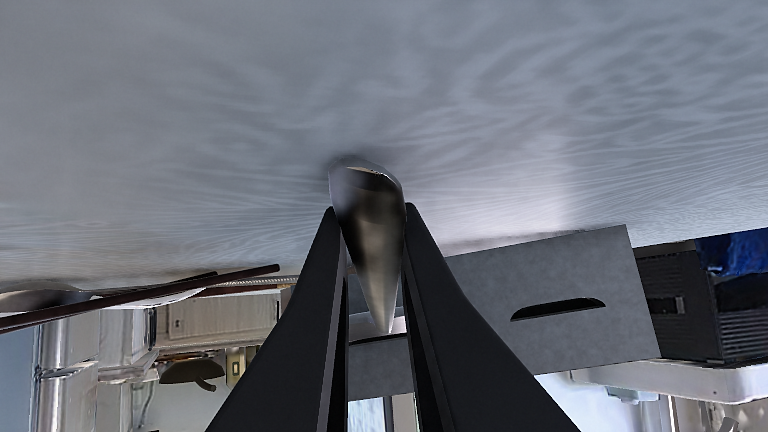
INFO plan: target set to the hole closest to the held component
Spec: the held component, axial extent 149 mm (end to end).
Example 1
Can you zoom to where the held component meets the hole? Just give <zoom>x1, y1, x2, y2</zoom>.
<zoom>190, 52, 570, 432</zoom>
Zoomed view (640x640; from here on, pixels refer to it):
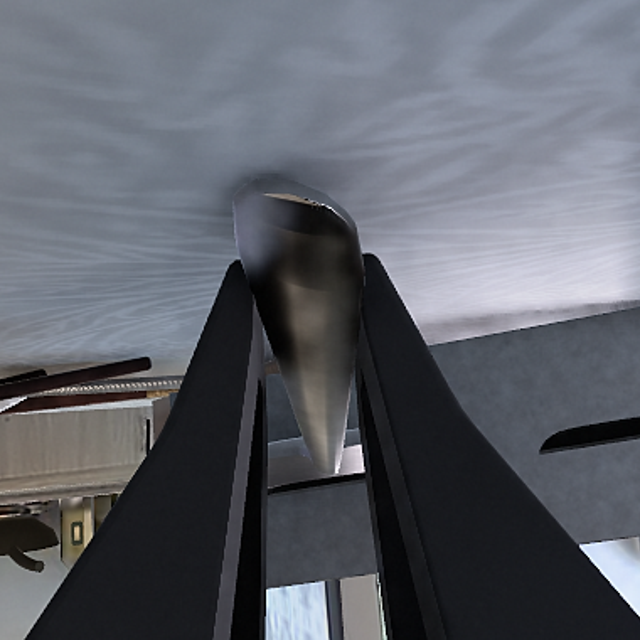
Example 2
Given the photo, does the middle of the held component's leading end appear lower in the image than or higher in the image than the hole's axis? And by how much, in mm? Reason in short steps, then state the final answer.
Leading end at (324, 478), hole at (326, 478)
Gap along the axis ≈ 7.2 mm
Pushed straight in, it lands at (329, 475)
Its miss has a component of 2.1 px up in the image
Scale that way ≈ 3.69 px/mm
Offset = 2.1 / 3.69 = 0.6 mm
Final answer: higher, 0.6 mm
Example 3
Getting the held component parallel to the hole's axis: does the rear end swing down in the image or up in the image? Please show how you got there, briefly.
Leading end at (324, 478)
50 mm back along its center line: (320, 443)
If it were straight, that would be at (280, 497)
The difference has a component of 53.4 px up in the image
At about 4.87 px/mm, that's 53.4 / 4.87 = 11.0 mm
Its rear end leans asin(11.0 / 50) = 13° that way, so its leading end points down in the image
Final answer: down
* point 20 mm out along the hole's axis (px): (312, 484)
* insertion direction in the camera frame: [0.18, 0.16, 0.97]
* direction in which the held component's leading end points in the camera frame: [0.02, 0.38, 0.93]
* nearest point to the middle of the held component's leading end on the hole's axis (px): (322, 480)
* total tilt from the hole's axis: 16°
